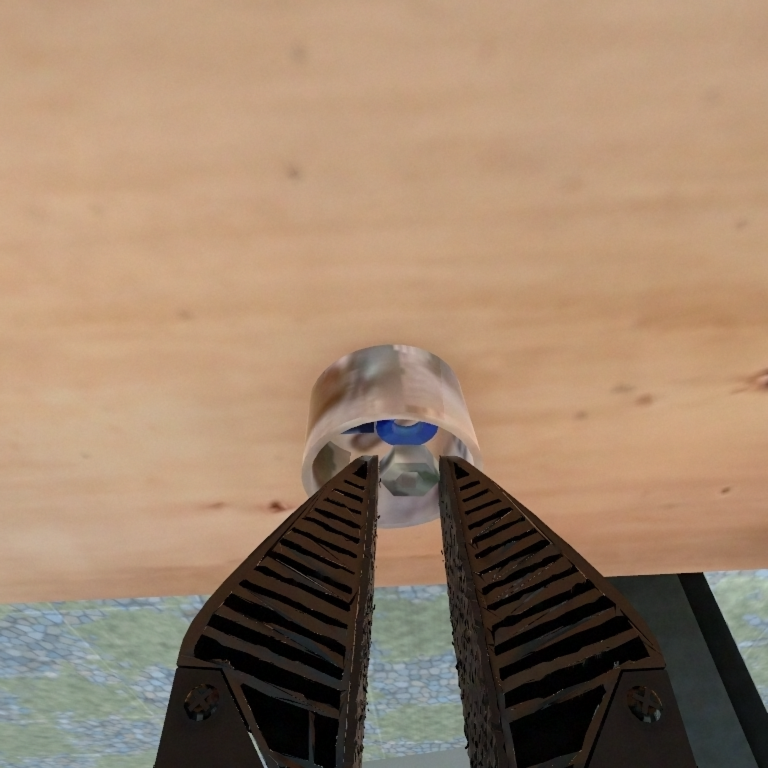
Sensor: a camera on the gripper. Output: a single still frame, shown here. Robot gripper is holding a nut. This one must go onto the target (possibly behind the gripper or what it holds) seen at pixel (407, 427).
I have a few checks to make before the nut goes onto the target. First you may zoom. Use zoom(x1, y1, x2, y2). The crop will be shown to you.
zoom(260, 280, 480, 500)
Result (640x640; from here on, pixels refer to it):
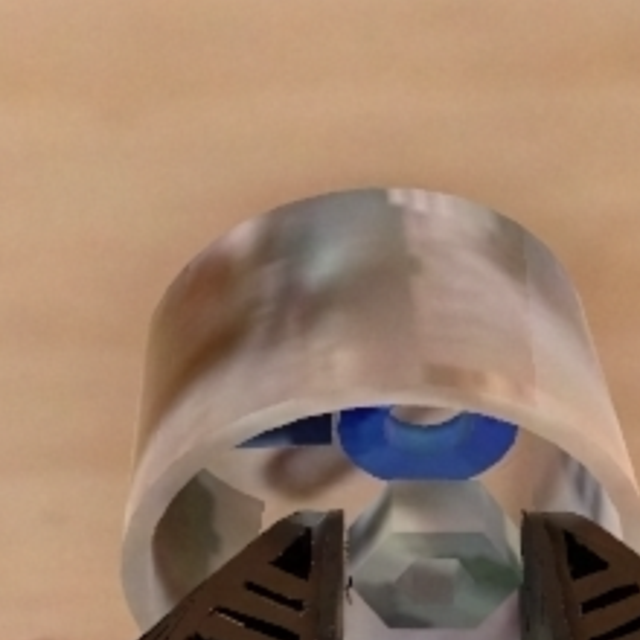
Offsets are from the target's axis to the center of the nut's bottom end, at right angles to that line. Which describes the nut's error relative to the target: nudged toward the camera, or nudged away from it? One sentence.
It's nudged toward the camera.
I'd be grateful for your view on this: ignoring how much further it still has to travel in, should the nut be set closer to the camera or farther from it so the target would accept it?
farther
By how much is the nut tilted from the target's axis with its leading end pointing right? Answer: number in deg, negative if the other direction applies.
1
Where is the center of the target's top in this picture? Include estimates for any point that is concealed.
(428, 427)
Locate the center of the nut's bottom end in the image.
(432, 530)
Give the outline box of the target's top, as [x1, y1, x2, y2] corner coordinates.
[337, 363, 518, 488]
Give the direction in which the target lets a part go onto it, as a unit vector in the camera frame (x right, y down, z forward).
[-0.01, -0.67, 0.74]
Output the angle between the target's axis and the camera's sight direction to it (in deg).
46
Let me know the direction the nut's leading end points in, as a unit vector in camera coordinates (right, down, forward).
[0.00, -0.66, 0.75]
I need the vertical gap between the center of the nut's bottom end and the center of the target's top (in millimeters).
19
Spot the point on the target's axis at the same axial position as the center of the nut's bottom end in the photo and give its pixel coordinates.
(438, 603)
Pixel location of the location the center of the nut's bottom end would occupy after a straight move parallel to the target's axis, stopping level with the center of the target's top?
(422, 354)
